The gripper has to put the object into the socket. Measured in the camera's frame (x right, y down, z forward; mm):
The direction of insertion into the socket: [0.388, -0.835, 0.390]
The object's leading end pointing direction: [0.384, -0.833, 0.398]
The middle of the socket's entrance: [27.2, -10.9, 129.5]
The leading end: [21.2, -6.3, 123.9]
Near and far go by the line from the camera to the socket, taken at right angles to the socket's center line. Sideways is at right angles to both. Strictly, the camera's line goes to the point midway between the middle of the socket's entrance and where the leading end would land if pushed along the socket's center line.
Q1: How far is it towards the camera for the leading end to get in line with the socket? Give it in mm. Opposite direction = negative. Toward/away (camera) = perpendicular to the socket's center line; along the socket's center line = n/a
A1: -3
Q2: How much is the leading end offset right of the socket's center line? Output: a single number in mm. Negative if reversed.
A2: -3
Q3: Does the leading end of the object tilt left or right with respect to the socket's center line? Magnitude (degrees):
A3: 0°
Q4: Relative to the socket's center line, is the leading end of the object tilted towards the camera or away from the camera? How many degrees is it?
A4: 0°
